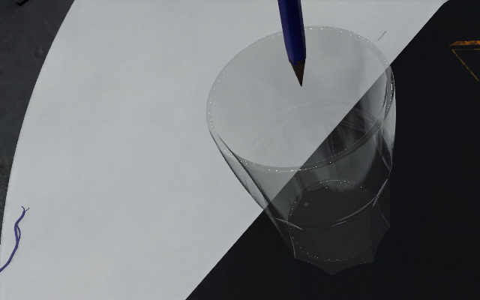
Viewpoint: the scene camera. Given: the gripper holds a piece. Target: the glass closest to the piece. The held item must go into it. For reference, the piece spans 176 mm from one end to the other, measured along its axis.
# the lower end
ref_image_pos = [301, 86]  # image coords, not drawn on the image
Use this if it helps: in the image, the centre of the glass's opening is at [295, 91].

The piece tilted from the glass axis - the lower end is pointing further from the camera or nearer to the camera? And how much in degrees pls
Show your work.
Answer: If it were straight, the piece would be seen about 43° from end-on
It's seen about 44° from end-on
Its upper end leans 44 - 43 = 1° further from the camera, so its lower end points nearer to the camera
So: 1 deg nearer
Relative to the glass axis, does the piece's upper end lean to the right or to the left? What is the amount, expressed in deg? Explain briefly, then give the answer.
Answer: Lower end at [301, 86]
30 mm back along its center line: [293, 28]
If it were straight, that would be at [285, 31]
The difference has a component of 7.9 px to the right
At about 2.78 px/mm, that's 7.9 / 2.78 = 2.8 mm
Its upper end leans asin(2.8 / 30) = 5° that way, so its lower end points to the left
So: 5 deg right
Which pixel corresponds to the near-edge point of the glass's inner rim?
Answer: [315, 162]
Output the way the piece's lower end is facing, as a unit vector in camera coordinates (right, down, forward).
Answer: [0.19, 0.61, 0.77]
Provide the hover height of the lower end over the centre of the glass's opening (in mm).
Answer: 1.8
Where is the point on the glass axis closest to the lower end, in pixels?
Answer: [294, 88]
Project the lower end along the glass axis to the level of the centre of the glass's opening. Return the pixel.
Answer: [302, 89]
